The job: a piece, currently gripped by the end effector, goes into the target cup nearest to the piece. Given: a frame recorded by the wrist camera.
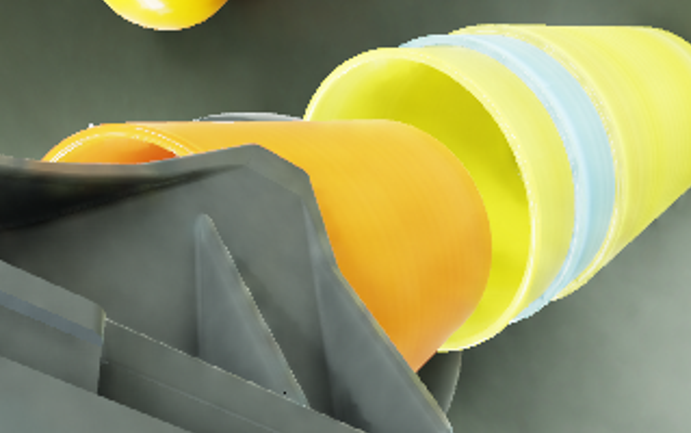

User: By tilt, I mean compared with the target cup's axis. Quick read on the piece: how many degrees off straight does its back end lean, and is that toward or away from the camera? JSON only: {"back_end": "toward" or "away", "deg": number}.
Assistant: {"back_end": "toward", "deg": 8.0}
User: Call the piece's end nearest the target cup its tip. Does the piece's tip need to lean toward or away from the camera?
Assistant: It needs to lean toward the camera.
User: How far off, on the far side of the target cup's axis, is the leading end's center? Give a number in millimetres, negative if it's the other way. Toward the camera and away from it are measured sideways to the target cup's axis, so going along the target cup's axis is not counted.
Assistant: -4.3
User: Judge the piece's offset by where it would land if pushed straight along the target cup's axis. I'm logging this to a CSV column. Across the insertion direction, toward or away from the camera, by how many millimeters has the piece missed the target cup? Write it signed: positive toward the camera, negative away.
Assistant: 4.3
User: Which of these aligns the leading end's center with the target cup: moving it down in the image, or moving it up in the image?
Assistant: Up
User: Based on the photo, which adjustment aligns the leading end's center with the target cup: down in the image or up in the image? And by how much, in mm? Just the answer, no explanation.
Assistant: Up, 5.2 mm
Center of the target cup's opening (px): x=405, y=204
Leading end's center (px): x=393, y=232
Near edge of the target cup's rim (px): x=517, y=159
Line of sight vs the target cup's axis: 43.3 deg
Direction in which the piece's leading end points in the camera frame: [0.61, -0.23, 0.76]
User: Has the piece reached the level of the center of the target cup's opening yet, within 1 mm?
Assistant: No
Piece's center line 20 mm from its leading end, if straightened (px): x=336, y=255
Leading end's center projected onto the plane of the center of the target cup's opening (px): x=425, y=219
